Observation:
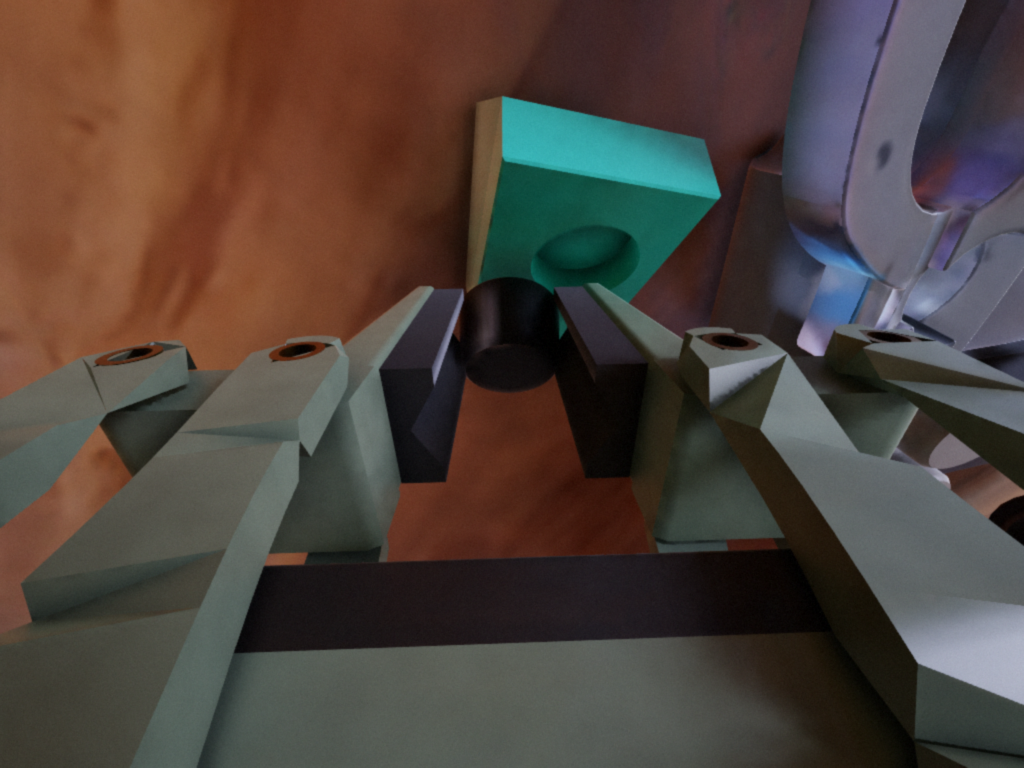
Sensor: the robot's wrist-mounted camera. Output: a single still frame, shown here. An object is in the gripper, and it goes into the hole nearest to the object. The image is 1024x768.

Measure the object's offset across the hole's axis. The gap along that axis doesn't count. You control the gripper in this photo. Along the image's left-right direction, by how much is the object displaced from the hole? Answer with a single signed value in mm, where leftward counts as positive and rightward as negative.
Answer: +22.8 mm
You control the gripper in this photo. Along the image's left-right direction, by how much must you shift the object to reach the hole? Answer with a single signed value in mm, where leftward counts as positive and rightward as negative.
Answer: -22.8 mm
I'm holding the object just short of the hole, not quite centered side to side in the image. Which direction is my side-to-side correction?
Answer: Rightward.
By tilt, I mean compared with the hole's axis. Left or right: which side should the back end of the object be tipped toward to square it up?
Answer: Left
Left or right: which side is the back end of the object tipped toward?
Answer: Right
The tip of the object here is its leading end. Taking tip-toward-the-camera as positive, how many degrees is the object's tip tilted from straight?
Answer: -9.5 degrees
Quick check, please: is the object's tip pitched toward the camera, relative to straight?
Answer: No
